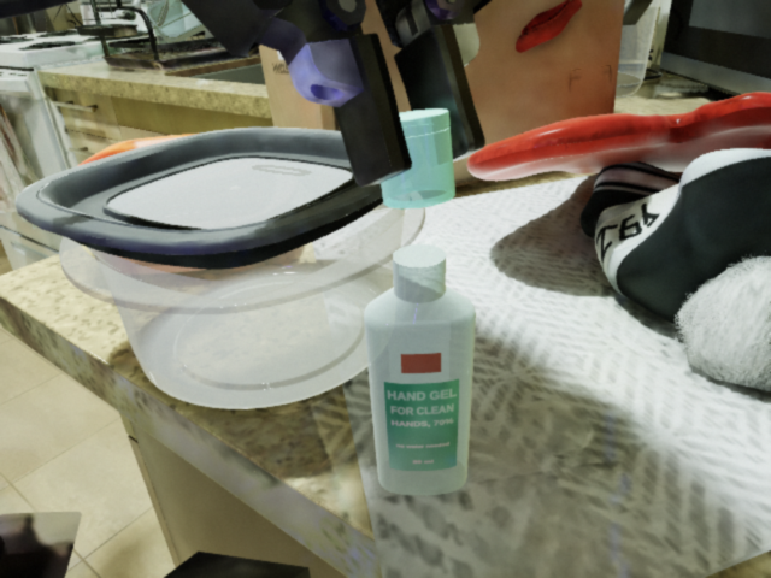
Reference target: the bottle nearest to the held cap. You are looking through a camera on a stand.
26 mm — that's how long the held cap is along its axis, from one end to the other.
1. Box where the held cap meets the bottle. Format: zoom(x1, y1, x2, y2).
zoom(300, 40, 580, 320)
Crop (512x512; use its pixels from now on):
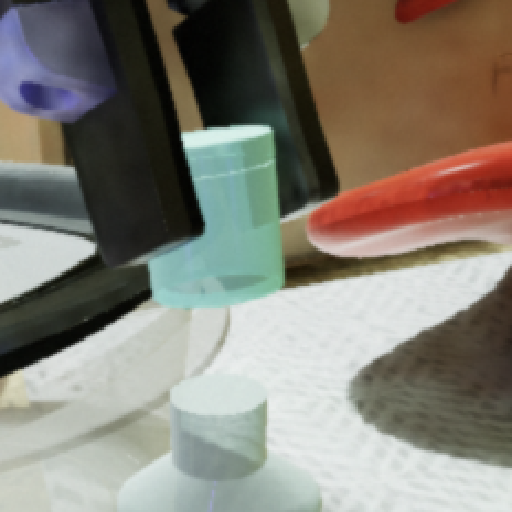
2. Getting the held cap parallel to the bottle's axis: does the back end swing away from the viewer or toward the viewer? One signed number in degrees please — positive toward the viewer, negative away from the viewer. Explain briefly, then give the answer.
Leading end at x=218, y=291
20 mm back along its center line: x=205, y=171
If it were straight, that would be at x=216, y=173
The difference has a component of 3.1 px away from the viewer
At about 1.54 px/mm, that's 3.1 / 1.54 = 2.0 mm
Its back end leans asin(2.0 / 20) = 6° that way, so its leading end points toward the viewer
Answer: 6
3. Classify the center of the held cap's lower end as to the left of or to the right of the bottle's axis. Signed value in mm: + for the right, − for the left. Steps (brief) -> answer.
Leading end at x=218, y=291, bottle at x=218, y=393
Gap along the axis ≈ 19.4 mm
Pushed straight on, it lands at x=220, y=393
Its miss has a component of 2.7 px to the right
Scale that way ≈ 5.6 px/mm
Offset = 2.7 / 5.6 = 0.5 mm
Answer: 0.5
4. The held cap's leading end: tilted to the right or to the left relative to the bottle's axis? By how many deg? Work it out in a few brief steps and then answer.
Leading end at x=218, y=291
20 mm back along its center line: x=205, y=171
If it were straight, that would be at x=216, y=173
The difference has a component of 10.5 px to the left
At about 6.21 px/mm, that's 10.5 / 6.21 = 1.7 mm
Its back end leans asin(1.7 / 20) = 5° that way, so its leading end points to the right
Answer: 5 degrees right
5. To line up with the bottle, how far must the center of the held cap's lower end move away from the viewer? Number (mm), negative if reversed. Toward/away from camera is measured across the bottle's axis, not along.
-0.1
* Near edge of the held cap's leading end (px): x=218, y=308
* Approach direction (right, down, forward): [0.05, 0.87, 0.49]
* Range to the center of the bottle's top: 18.6 cm
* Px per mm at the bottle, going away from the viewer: 2.4
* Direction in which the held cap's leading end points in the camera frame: [0.13, 0.91, 0.39]
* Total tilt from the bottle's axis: 8 degrees
